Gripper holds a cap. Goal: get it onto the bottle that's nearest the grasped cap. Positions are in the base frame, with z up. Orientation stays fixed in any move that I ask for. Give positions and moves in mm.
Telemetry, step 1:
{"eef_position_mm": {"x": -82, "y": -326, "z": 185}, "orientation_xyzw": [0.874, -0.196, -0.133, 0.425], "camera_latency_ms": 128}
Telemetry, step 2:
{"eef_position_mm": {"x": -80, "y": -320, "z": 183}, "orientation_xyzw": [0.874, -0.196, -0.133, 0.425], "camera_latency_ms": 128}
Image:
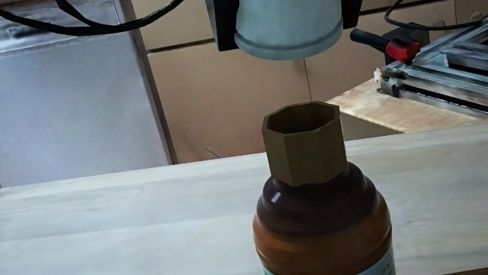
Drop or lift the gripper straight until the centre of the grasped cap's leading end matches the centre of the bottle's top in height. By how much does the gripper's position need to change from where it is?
{"x": 0, "y": 0, "z": -27}
